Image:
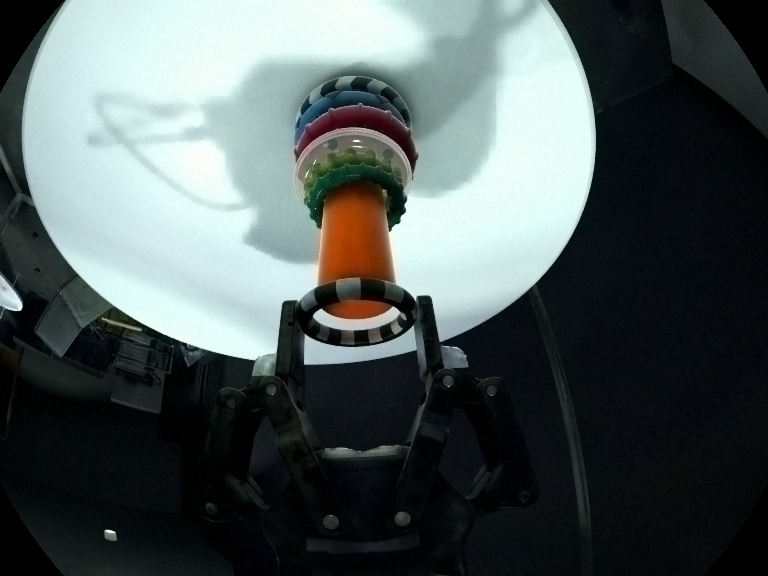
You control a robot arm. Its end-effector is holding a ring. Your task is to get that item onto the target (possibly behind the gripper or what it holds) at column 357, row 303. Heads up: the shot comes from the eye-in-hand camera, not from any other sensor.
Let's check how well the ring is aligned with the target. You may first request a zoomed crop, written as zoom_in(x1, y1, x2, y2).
zoom_in(280, 240, 450, 410)
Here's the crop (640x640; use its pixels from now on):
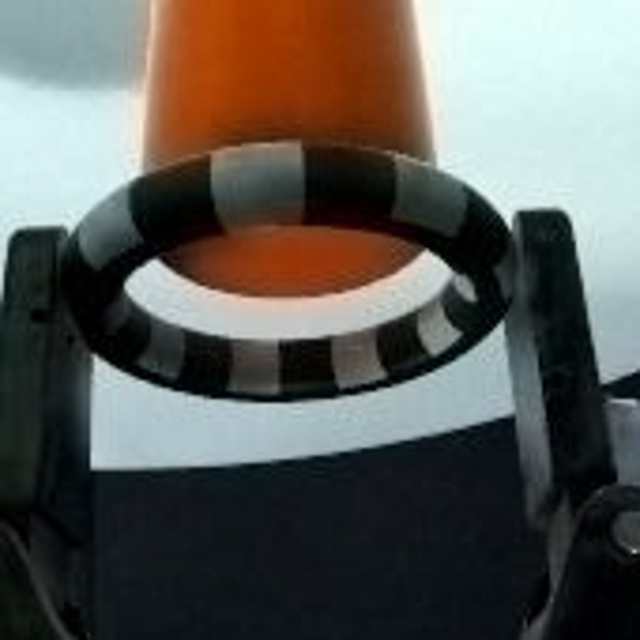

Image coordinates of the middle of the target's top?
(291, 240)

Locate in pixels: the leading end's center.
(287, 259)

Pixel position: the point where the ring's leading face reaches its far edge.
(291, 350)

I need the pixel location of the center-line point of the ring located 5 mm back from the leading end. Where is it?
(288, 293)

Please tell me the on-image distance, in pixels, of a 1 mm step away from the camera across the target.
3.8

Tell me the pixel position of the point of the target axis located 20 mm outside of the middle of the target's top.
(298, 382)

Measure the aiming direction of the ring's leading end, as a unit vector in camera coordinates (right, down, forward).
[-0.09, -0.84, 0.54]

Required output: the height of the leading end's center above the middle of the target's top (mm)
1

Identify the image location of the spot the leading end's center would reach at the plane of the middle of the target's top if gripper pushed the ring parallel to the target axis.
(286, 251)

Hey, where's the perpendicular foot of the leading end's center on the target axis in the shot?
(291, 248)

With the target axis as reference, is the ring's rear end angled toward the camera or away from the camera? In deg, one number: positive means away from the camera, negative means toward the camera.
0

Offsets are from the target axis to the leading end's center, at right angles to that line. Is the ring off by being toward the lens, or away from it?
Away from the lens, 3 mm.

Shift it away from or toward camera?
Toward

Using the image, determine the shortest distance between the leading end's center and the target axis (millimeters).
3

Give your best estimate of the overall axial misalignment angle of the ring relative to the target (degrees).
1
